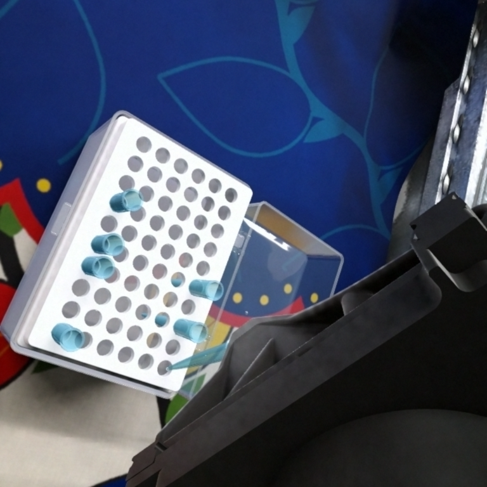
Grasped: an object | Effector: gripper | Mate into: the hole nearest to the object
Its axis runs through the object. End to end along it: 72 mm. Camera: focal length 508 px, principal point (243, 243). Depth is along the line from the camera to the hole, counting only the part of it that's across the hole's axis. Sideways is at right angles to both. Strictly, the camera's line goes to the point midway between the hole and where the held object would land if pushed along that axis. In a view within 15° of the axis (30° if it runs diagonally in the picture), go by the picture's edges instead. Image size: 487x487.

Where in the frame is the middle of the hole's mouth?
(164, 368)
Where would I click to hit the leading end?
(167, 369)
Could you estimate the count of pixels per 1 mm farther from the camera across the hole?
1.9
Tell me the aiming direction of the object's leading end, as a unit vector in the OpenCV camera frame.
[-0.62, 0.33, 0.71]
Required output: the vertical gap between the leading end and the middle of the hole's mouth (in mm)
2.9
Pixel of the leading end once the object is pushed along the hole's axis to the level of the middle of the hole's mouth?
(165, 367)
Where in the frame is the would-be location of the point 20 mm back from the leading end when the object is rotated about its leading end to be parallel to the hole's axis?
(186, 377)
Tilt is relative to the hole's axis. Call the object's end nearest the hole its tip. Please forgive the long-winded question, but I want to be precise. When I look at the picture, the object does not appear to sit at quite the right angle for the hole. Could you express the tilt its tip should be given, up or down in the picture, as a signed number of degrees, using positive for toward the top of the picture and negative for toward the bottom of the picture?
+20°
